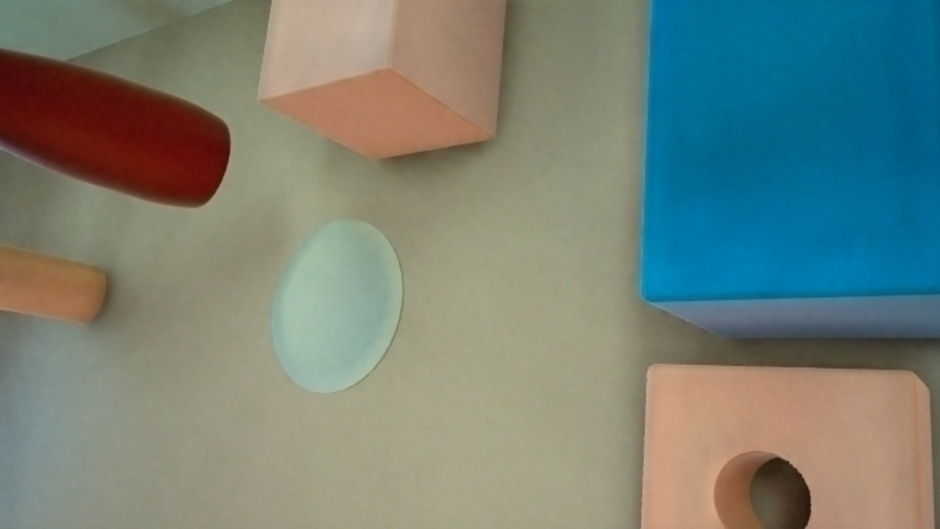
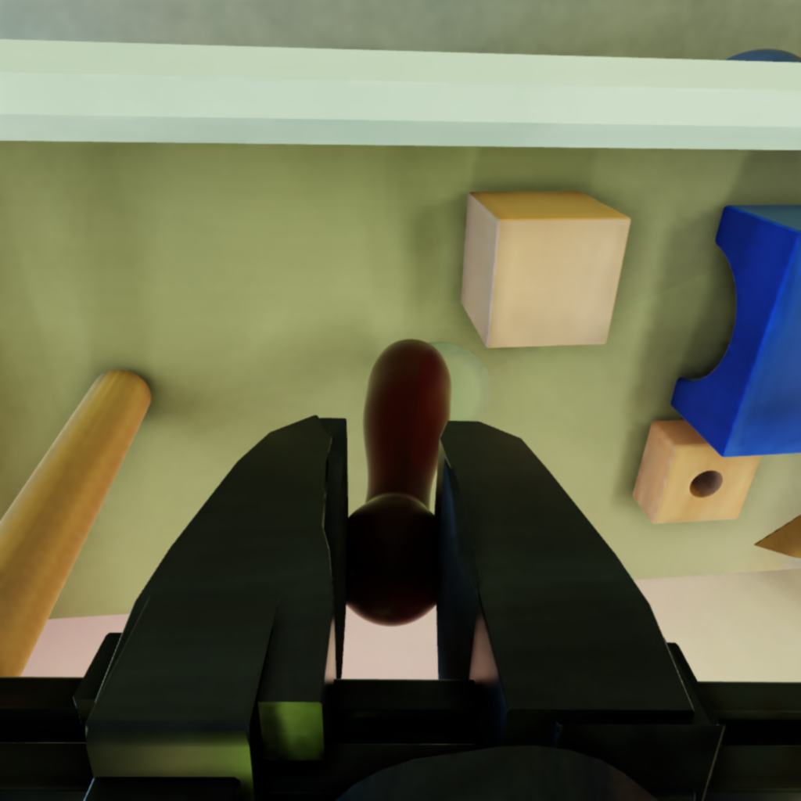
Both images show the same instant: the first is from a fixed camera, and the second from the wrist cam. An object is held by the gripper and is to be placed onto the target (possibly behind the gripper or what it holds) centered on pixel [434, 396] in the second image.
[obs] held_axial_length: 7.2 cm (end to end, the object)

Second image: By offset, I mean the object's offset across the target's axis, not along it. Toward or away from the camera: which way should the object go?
Away from the camera

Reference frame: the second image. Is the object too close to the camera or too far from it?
Too close

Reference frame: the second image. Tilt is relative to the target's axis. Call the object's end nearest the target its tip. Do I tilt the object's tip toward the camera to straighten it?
Yes.

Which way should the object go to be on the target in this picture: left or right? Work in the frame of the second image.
right

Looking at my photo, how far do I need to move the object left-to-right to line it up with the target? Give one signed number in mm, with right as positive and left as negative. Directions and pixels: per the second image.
+3.8 mm

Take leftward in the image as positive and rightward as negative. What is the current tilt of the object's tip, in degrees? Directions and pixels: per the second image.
-9.4°

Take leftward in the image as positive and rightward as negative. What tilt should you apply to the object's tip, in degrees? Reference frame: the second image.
9.4°

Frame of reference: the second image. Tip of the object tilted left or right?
Right
